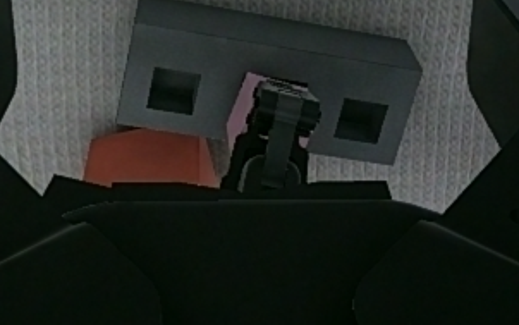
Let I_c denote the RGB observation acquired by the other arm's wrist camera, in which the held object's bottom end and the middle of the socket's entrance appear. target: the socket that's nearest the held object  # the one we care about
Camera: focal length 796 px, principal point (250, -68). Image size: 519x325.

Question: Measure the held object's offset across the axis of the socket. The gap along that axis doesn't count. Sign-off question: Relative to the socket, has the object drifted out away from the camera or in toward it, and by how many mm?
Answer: In toward the camera, 5.0 mm
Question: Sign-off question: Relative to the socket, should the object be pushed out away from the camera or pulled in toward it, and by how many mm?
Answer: Out away from the camera, 5.0 mm
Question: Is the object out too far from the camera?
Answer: No
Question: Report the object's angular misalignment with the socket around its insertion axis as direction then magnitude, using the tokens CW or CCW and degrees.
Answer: CW 7
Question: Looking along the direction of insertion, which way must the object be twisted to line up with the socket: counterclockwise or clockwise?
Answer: counterclockwise
